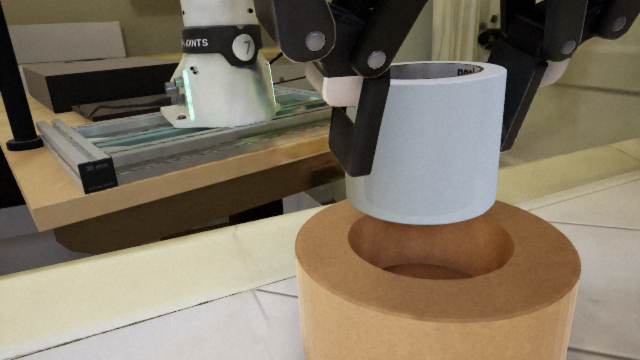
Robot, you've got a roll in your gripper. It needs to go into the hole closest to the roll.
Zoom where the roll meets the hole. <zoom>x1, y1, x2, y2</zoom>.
<zoom>290, 0, 610, 320</zoom>
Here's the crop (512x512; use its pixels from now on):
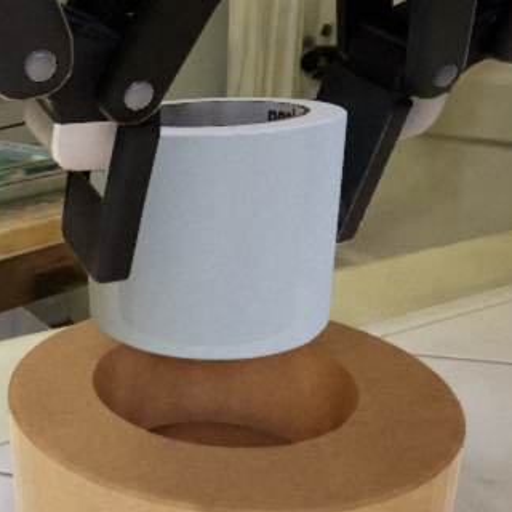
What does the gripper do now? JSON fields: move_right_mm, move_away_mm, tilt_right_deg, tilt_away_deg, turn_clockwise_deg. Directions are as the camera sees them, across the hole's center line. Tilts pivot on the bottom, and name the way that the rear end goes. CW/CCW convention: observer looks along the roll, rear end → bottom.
{"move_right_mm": 4.0, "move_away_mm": -17.3, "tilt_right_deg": 1, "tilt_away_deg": 2, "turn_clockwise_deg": 0}
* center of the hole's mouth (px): (220, 377)
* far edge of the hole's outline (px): (220, 327)
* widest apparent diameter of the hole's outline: 267 px
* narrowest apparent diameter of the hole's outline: 119 px
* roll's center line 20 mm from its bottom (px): (206, 231)
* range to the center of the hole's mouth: 16.5 cm
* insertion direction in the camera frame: [0.05, 0.94, 0.33]
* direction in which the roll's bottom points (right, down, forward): [0.06, 0.93, 0.36]
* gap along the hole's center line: 9.9 mm
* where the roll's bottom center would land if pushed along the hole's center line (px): (204, 345)
